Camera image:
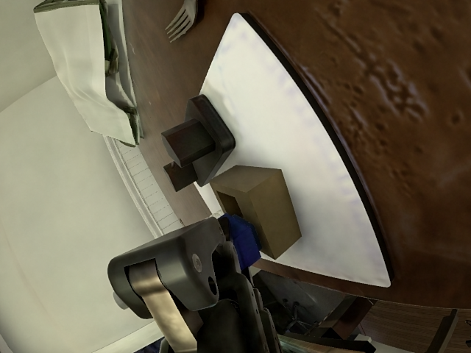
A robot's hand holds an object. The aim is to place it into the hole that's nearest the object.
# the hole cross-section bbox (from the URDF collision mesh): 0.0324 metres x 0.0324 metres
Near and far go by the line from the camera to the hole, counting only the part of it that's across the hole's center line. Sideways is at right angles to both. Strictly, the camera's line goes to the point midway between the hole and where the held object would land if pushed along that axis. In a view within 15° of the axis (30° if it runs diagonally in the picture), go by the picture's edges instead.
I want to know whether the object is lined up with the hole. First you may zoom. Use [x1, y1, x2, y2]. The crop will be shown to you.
[180, 180, 310, 310]
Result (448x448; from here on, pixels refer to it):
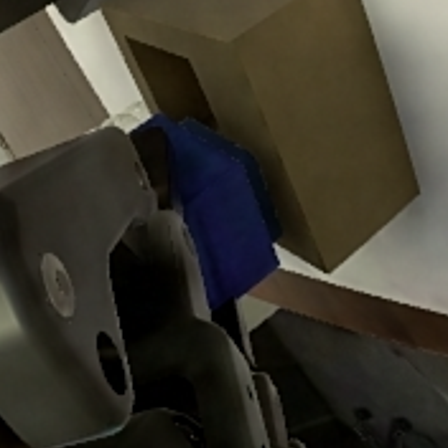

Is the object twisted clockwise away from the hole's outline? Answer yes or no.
Yes

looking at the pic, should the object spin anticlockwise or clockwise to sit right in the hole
anticlockwise

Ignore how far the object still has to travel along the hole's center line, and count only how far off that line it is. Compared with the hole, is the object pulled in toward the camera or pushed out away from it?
Pulled in

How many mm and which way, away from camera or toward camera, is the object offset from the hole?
6.3 mm toward the camera.

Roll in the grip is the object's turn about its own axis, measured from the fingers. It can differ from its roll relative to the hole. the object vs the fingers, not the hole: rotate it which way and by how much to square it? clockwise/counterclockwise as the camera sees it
counterclockwise, 7°

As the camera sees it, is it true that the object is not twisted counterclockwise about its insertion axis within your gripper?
Yes

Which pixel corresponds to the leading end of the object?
x=235, y=176

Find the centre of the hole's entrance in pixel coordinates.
x=180, y=104

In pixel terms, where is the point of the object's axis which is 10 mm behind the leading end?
x=201, y=202

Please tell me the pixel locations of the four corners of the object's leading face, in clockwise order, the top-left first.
x=184, y=112, x=256, y=154, x=287, y=240, x=218, y=194

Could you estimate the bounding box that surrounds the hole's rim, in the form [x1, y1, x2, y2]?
[123, 35, 242, 177]

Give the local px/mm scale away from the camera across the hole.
1.3

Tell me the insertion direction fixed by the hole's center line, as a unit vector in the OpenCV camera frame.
[0.78, -0.47, 0.40]

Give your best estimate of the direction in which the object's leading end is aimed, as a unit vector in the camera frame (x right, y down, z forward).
[0.78, -0.48, 0.41]

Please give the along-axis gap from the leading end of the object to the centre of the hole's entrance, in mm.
1.4
